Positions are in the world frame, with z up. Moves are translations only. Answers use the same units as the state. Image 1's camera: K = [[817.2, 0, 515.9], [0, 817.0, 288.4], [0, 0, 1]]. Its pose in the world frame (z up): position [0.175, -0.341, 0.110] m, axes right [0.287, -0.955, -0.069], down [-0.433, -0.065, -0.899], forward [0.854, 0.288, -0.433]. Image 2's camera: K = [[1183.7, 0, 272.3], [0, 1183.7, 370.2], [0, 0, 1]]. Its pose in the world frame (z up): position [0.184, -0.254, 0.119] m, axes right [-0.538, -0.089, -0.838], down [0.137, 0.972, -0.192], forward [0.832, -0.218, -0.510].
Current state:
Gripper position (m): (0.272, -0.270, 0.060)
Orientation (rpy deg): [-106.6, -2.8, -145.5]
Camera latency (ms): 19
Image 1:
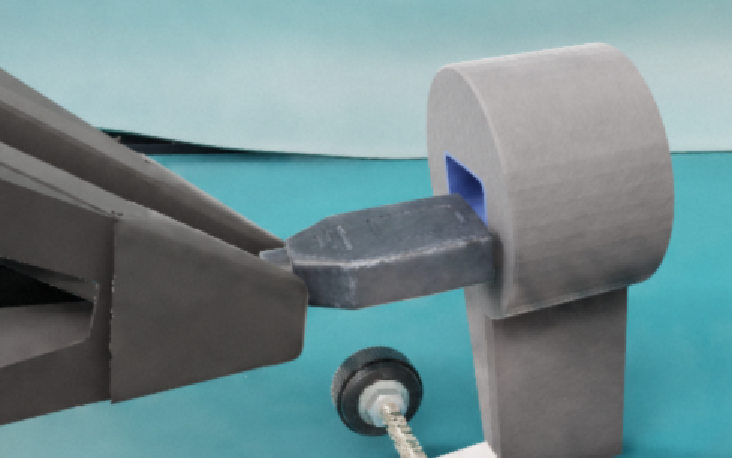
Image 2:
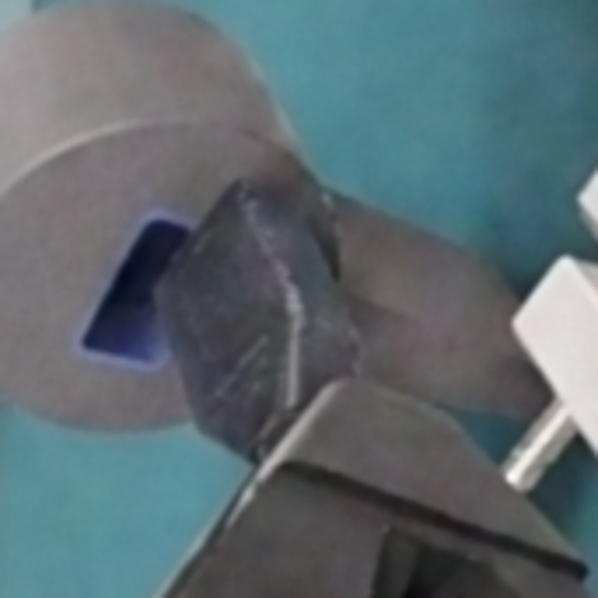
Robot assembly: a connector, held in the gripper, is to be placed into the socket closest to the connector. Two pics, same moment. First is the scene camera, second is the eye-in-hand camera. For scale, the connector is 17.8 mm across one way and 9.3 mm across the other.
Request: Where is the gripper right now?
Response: (0.272, -0.270, 0.060)

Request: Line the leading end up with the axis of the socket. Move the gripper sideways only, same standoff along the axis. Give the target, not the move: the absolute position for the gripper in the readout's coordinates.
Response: (0.279, -0.264, 0.064)
